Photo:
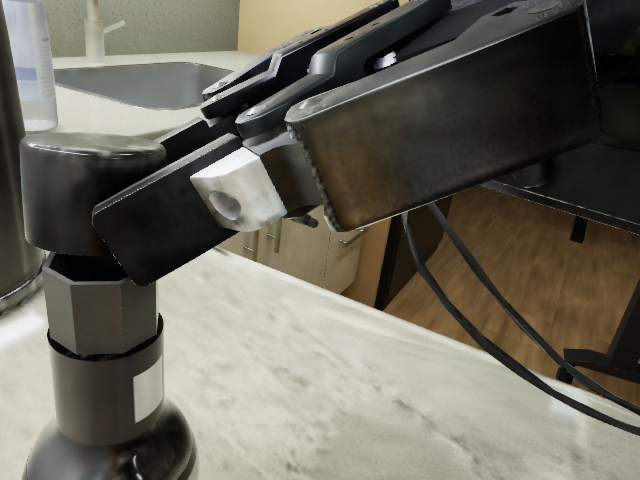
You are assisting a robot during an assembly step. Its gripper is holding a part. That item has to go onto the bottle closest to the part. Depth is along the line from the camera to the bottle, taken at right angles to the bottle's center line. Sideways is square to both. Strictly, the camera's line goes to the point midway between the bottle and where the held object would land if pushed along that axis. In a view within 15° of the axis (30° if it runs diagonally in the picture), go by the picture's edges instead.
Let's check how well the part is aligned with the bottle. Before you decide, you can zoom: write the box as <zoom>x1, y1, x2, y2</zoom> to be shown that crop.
<zoom>0, 100, 220, 320</zoom>
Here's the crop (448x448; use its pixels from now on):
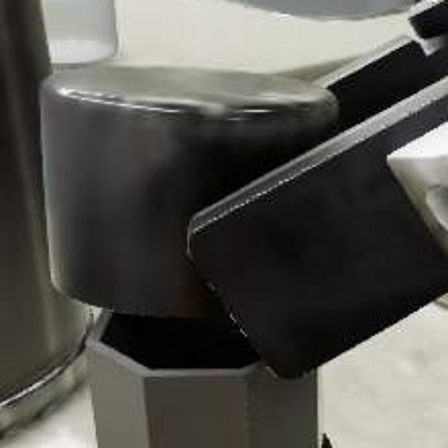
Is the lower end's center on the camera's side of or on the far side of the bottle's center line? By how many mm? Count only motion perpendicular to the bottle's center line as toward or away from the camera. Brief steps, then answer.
Lower end at (202, 275), bottle at (210, 321)
Gap along the axis ≈ 4.9 mm
Pushed straight on, it lands at (204, 309)
Its miss has a component of 13.0 px away from the camera
Scale that way ≈ 3.58 px/mm
Offset = 13.0 / 3.58 = 3.6 mm
Answer: 3.6 mm to the far side
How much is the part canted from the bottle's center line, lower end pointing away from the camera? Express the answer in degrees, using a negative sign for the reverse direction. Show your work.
Lower end at (202, 275)
20 mm back along its center line: (199, 119)
If it were straight, that would be at (192, 125)
The difference has a component of 6.7 px away from the camera
At about 2.57 px/mm, that's 6.7 / 2.57 = 2.6 mm
Its top leans asin(2.6 / 20) = 7° that way, so its lower end points towards the camera
Answer: -7
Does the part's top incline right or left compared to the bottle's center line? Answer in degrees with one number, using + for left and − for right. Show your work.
Lower end at (202, 275)
20 mm back along its center line: (199, 119)
If it were straight, that would be at (192, 125)
The difference has a component of 7.0 px right
At about 8.96 px/mm, that's 7.0 / 8.96 = 0.8 mm
Its top leans asin(0.8 / 20) = 2° that way, so its lower end points left
Answer: -2
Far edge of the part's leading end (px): (199, 238)
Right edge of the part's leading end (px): (339, 272)
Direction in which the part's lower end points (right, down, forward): [-0.11, 0.95, 0.30]
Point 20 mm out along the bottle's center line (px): (200, 174)
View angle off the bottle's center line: 62°
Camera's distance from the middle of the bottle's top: 14.6 cm
